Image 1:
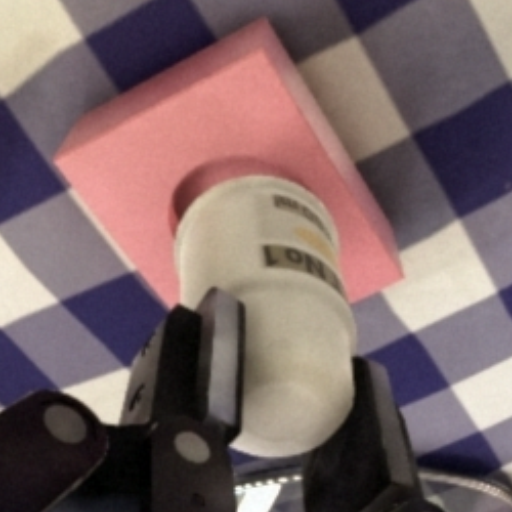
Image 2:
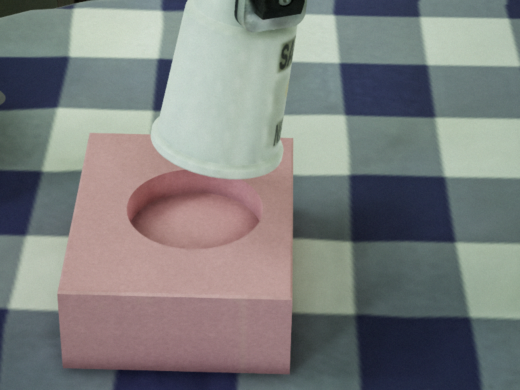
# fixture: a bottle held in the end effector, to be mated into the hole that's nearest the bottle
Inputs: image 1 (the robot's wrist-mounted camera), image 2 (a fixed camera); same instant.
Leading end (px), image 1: (256, 250)
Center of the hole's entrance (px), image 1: (242, 220)
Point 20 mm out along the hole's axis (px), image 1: (239, 258)
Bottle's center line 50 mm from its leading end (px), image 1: (270, 350)
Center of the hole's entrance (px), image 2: (194, 207)
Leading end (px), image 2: (216, 146)
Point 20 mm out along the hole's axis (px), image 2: (194, 160)
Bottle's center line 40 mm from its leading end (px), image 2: (236, 40)
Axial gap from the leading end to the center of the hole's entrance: 24 mm
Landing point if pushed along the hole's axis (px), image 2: (216, 203)
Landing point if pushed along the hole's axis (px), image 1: (258, 205)

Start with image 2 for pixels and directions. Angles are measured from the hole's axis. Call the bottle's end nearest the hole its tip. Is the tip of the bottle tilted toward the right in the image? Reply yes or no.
no

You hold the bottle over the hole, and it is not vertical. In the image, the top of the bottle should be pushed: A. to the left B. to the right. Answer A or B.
A

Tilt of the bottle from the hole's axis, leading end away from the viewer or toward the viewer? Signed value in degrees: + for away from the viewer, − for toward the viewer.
-6

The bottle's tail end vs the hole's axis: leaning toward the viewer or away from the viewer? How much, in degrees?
Away, 6°

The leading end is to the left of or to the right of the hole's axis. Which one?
Right

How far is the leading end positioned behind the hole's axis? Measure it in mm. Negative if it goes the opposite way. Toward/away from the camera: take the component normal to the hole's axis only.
2

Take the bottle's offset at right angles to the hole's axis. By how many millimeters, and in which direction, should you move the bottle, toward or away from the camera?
2 mm toward the camera
